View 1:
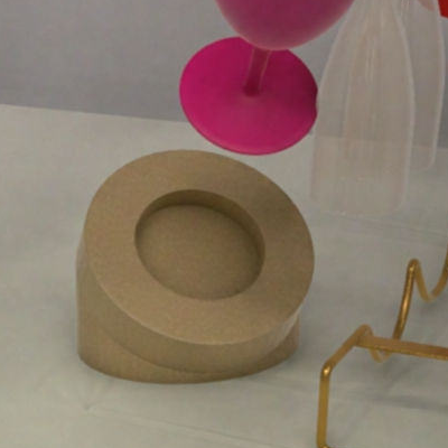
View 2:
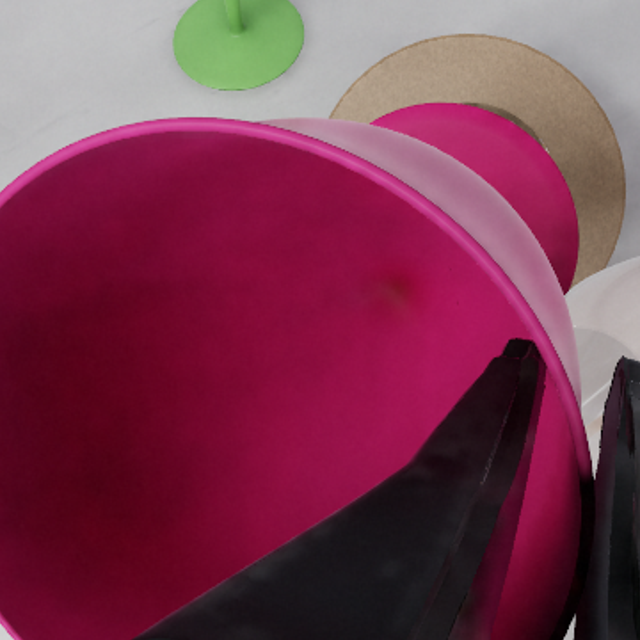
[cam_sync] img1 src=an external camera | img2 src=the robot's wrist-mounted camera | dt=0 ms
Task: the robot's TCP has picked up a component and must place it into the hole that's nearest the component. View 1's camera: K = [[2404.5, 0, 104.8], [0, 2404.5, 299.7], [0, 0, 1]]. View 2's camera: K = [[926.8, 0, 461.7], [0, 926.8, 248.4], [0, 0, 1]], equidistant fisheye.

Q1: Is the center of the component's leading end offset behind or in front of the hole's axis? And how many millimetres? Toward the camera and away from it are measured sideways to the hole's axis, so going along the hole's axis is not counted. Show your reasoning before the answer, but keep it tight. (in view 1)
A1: Leading end at (249, 96), hole at (200, 244)
Gap along the axis ≈ 142.4 mm
Pushed straight in, it lands at (196, 244)
Its miss has a component of 1.2 px toward the viewer
Scale that way ≈ 1.38 px/mm
Offset = 1.2 / 1.38 = 0.9 mm
So: 0.9 mm in front

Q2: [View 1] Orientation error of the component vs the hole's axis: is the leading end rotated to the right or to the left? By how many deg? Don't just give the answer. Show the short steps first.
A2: Leading end at (249, 96)
50 mm back along its center line: (263, 42)
If it were straight, that would be at (269, 37)
The difference has a component of 4.5 px to the left
At about 1.93 px/mm, that's 4.5 / 1.93 = 2.3 mm
Its rear end leans asin(2.3 / 50) = 3° that way, so its leading end points to the right
So: 3° right

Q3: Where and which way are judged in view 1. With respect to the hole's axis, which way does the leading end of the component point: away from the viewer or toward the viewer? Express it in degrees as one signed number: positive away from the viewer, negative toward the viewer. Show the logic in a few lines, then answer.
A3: Leading end at (249, 96)
50 mm back along its center line: (263, 42)
If it were straight, that would be at (269, 37)
The difference has a component of 6.5 px toward the viewer
At about 1.46 px/mm, that's 6.5 / 1.46 = 4.5 mm
Its rear end leans asin(4.5 / 50) = 5° that way, so its leading end points away from the viewer
So: 5

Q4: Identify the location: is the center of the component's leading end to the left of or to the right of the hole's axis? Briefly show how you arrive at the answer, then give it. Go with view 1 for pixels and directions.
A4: Leading end at (249, 96), hole at (200, 244)
Gap along the axis ≈ 142.4 mm
Pushed straight in, it lands at (196, 244)
Its miss has a component of 3.2 px to the left
Scale that way ≈ 1.71 px/mm
Offset = 3.2 / 1.71 = 1.9 mm
So: left

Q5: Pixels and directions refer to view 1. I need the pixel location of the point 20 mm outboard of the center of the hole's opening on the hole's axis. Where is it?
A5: (207, 224)

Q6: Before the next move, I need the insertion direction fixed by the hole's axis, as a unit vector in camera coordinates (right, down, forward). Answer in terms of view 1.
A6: [-0.17, 0.54, 0.83]

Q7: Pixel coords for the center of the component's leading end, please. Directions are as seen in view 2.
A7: (442, 238)

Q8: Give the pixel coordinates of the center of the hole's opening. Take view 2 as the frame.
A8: (467, 193)

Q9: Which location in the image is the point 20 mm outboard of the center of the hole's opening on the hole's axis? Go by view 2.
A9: (465, 197)

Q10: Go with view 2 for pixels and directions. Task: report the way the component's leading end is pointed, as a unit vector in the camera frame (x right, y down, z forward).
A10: [0.14, -0.18, 0.97]

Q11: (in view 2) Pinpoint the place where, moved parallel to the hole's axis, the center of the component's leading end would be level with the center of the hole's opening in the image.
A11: (462, 191)

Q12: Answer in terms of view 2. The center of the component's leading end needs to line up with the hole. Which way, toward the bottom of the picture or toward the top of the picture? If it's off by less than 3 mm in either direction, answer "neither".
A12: neither
